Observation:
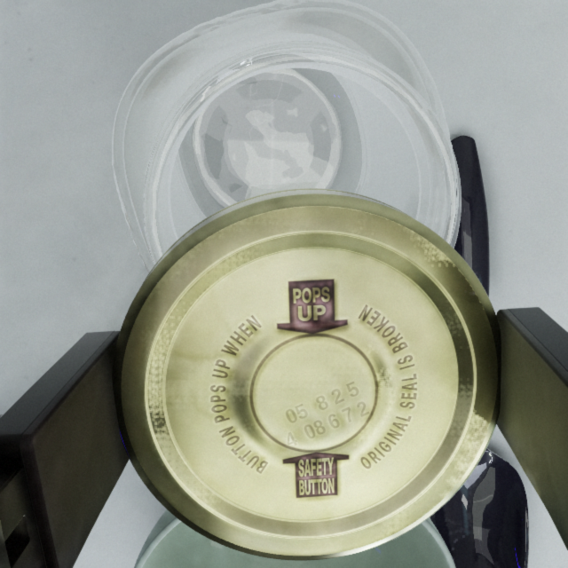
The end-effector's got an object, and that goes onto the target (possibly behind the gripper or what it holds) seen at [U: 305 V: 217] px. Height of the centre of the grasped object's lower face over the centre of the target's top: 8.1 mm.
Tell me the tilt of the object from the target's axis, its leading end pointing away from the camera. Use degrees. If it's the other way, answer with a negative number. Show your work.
Leading end at x=307, y=372
10 mm back along its center line: x=313, y=395
If it were straight, that would be at x=313, y=398
The difference has a component of 2.6 px toward the camera
At about 5.38 px/mm, that's 2.6 / 5.38 = 0.5 mm
Its back end leans asin(0.5 / 10) = 3° that way, so its leading end points away from the camera
So: +3

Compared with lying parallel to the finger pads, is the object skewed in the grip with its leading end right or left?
Left

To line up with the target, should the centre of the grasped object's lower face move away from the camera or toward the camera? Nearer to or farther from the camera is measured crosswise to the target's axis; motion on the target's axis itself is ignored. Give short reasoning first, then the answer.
Leading end at x=307, y=372, target at x=305, y=217
Gap along the axis ≈ 8.1 mm
Pushed straight on, it lands at x=302, y=353
Its miss has a component of 128.8 px away from the camera
Scale that way ≈ 5.03 px/mm
Offset = 128.8 / 5.03 = 25.6 mm
So: Toward
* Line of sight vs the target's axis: 12 degrees
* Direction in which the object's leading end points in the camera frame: [-0.06, -0.25, 0.97]
